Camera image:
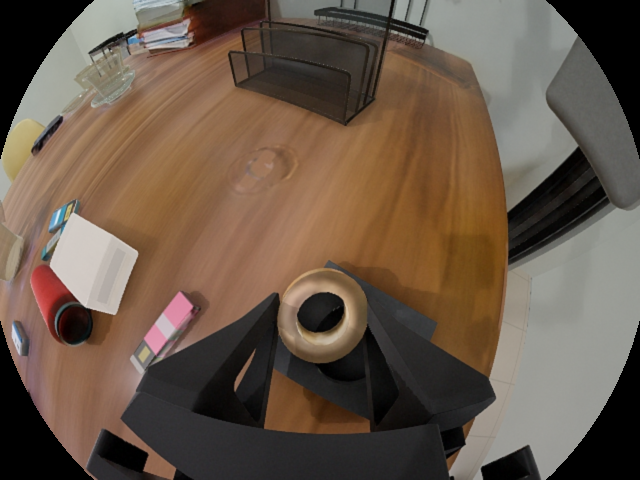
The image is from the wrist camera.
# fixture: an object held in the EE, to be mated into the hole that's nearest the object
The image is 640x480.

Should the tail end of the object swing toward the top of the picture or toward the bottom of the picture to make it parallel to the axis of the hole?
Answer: Up

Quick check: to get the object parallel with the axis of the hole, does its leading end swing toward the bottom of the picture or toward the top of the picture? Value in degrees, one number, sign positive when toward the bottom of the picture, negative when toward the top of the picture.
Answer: +20

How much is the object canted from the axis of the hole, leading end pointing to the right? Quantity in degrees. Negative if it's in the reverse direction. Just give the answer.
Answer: +3

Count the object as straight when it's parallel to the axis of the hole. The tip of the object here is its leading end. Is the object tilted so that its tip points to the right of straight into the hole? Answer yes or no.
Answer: yes

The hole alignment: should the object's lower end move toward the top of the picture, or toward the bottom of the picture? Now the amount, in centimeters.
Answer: Down, 1.89 cm

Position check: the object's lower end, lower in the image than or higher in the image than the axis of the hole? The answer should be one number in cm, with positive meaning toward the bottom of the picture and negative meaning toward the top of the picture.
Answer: -1.89

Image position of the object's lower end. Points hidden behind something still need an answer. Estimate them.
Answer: x=320, y=310

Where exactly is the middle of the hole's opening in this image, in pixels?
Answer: x=354, y=343

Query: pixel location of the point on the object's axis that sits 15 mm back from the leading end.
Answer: x=319, y=317

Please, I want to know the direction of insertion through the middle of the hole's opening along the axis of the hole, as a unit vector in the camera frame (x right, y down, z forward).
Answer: [-0.04, 0.40, 0.92]

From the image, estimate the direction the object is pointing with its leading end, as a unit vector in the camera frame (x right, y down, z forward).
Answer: [0.03, 0.07, 1.00]

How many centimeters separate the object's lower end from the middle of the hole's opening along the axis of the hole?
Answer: Hard to tell from nearly end-on: roughly 0.00 to 1.40 cm. A look from the side would help.

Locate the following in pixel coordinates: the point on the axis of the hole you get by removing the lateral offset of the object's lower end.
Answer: x=358, y=344
